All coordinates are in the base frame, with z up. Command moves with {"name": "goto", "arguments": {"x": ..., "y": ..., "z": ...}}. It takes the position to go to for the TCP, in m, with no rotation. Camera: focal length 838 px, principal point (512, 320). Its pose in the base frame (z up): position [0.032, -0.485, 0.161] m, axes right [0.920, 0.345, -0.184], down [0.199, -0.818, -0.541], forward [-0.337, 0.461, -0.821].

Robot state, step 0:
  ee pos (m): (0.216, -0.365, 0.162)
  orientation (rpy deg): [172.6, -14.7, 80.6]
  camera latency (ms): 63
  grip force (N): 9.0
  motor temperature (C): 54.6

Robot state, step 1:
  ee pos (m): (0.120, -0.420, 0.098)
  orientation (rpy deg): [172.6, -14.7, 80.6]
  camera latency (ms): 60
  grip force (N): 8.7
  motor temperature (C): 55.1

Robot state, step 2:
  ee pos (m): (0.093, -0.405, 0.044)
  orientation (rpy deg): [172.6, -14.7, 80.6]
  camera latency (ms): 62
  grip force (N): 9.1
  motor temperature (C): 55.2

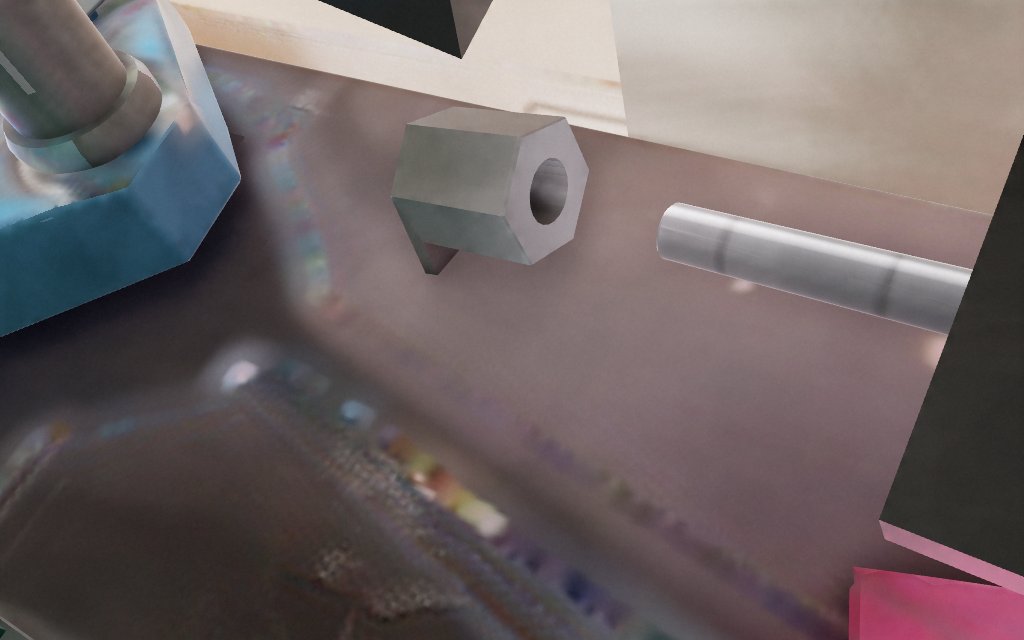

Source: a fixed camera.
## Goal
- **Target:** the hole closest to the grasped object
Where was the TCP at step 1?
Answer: (0.120, -0.420, 0.098)

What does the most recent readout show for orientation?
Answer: [172.6, -14.7, 80.6]

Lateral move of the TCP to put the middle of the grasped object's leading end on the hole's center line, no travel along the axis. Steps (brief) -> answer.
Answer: Now at (0.093, -0.405, 0.044)
Move by (0.001, 0.004, 0.001)
x: 0.093 + 0.001 = 0.094
y: -0.405 + 0.004 = -0.401
z: 0.044 + 0.001 = 0.045
Answer: {"name": "goto", "arguments": {"x": 0.094, "y": -0.401, "z": 0.045}}
